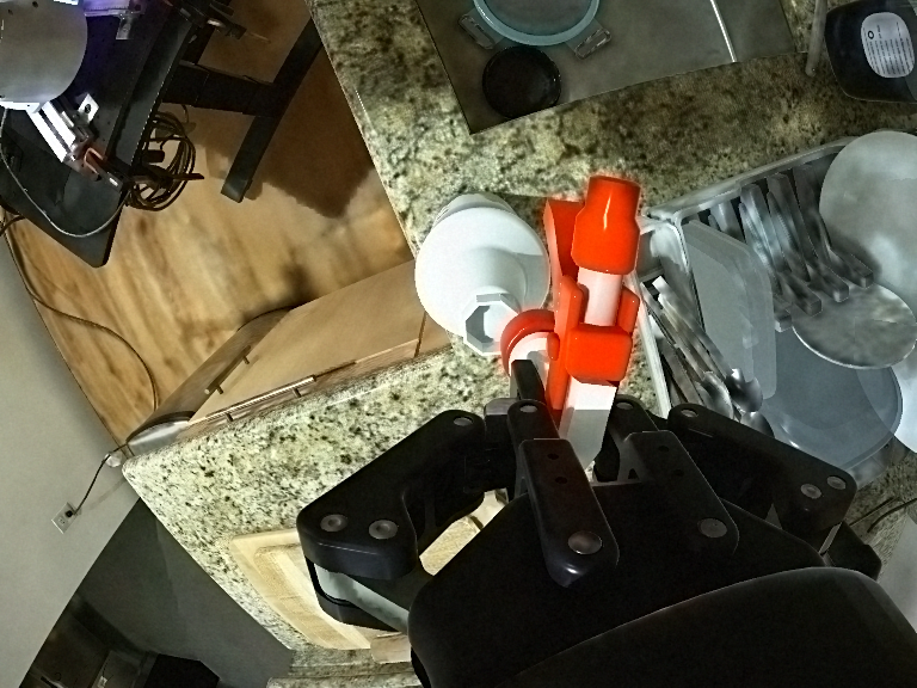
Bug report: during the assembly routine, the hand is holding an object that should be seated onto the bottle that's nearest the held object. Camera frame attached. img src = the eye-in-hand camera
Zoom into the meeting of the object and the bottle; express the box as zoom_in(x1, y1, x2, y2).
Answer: zoom_in(420, 220, 690, 490)
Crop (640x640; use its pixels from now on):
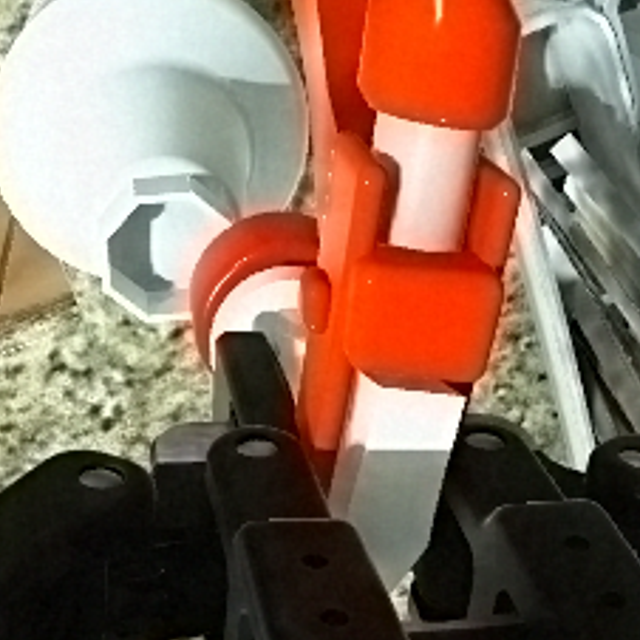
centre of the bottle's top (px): (168, 258)
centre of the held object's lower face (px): (276, 293)
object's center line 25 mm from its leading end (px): (297, 357)
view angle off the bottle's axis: 22 degrees
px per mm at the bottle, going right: 5.3
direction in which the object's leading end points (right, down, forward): [0.01, -0.42, 0.91]
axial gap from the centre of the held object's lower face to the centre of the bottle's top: 5 mm
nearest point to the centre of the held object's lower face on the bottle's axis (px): (170, 269)
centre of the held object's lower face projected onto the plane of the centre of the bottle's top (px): (272, 282)
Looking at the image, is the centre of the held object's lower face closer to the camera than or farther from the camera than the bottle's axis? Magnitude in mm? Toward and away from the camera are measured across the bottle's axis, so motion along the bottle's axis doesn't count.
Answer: 10 mm farther
